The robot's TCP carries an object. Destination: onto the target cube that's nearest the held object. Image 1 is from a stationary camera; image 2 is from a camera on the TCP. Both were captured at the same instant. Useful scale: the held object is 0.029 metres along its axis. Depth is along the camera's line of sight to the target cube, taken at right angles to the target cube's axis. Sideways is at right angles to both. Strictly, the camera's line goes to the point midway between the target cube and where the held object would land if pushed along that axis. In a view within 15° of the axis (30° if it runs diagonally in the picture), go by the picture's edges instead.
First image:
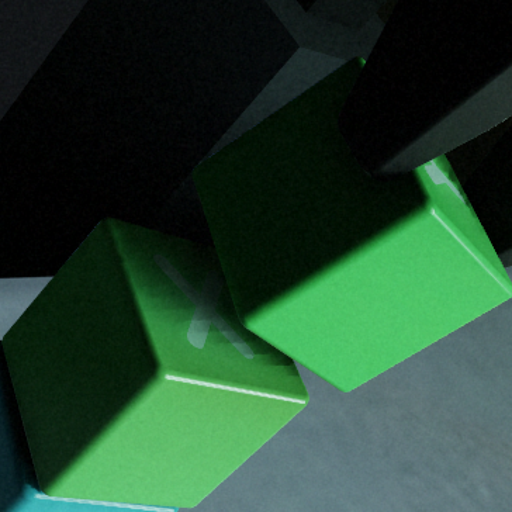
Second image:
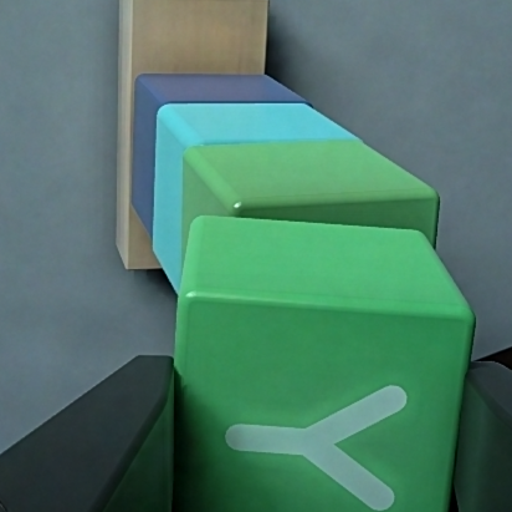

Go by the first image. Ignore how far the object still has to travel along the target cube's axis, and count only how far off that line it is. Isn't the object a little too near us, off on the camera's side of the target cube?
No
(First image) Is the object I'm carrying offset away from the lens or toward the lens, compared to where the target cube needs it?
It's offset away from the lens.
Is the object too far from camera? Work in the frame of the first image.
Yes
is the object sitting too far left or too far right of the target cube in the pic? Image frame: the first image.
too far right
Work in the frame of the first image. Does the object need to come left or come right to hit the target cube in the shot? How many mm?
Left, 4 mm
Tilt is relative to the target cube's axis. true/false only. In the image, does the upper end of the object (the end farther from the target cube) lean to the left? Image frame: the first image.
false
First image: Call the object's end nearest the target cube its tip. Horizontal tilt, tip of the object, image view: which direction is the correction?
Right
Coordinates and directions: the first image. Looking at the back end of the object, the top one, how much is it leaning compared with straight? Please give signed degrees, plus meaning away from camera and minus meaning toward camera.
+10°
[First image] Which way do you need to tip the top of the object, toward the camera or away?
toward
